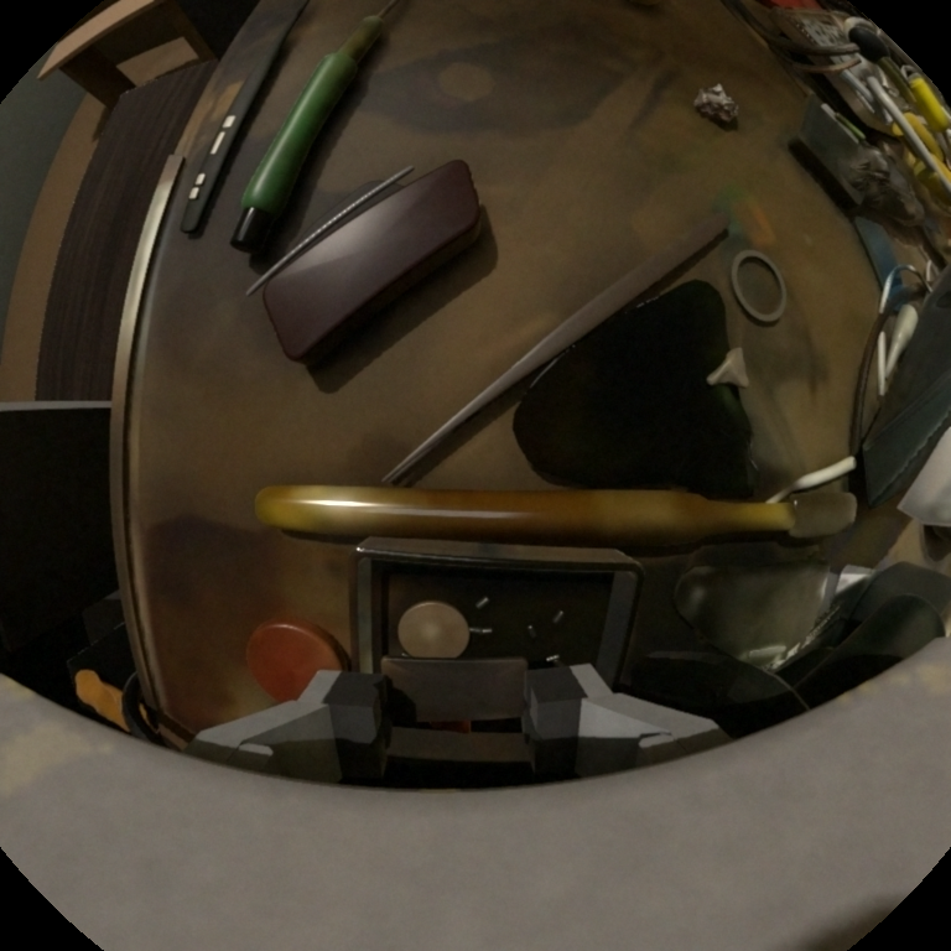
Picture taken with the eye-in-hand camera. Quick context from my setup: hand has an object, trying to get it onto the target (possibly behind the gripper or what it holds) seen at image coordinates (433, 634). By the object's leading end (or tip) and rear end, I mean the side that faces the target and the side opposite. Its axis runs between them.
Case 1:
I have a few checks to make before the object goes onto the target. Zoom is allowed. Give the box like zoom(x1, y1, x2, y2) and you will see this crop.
zoom(340, 550, 540, 750)
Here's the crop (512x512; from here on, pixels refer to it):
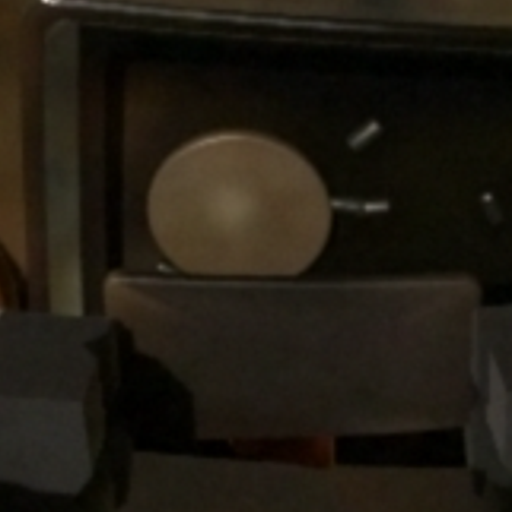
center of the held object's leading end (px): (296, 349)
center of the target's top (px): (239, 216)
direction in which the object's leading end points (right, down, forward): [-0.05, 0.00, 1.00]
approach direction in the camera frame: [-0.03, -0.14, 0.99]
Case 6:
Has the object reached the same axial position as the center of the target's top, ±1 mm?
no
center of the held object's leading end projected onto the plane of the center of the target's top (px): (298, 200)
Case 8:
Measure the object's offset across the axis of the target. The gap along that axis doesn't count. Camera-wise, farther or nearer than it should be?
Nearer
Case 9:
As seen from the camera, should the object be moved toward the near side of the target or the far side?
far
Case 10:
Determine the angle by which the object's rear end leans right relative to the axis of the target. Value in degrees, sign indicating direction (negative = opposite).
0.6
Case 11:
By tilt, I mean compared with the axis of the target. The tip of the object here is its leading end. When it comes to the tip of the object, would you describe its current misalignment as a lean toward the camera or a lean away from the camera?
Away
